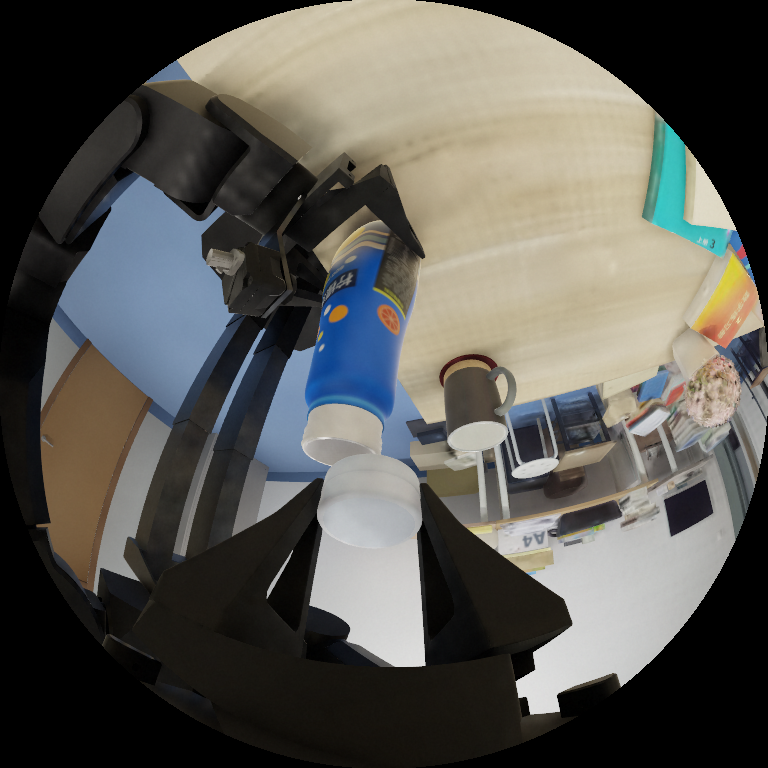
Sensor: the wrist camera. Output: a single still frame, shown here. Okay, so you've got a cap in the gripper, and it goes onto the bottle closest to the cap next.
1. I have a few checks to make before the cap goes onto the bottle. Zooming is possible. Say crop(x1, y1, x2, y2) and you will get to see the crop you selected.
crop(290, 400, 520, 630)
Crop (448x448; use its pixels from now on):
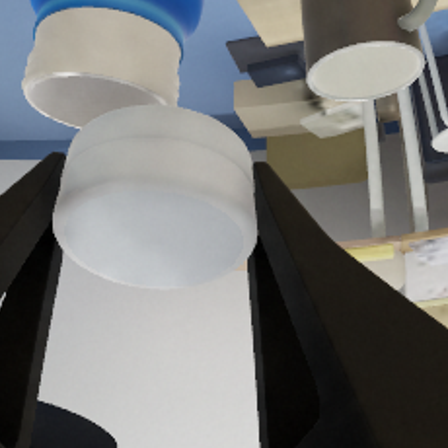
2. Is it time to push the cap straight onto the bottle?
Not yet. Tilt the cap's tail end 25° farther from the camera, pivoting on its leading end. Move the cap 15 mm left and 5 mm closer to the camera. Then push it straight on.
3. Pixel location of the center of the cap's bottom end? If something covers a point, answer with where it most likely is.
[159, 171]
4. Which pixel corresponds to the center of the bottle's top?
[98, 107]
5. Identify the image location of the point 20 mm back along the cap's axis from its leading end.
[153, 244]
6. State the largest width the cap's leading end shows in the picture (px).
185 px
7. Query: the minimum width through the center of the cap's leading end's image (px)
120 px
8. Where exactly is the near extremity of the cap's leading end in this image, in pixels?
[172, 103]
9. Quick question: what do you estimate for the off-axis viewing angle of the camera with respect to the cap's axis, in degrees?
49°
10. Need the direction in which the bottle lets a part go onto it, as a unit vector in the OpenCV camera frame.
[0.06, -0.78, 0.62]
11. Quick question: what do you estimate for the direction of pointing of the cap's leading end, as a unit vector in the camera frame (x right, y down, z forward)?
[0.02, -0.44, 0.90]
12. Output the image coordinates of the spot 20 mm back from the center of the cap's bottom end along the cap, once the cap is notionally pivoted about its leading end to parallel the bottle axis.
[151, 258]
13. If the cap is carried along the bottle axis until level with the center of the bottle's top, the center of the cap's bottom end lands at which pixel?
[163, 123]
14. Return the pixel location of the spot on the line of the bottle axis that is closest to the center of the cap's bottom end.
[90, 156]
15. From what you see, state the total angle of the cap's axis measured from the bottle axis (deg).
25°
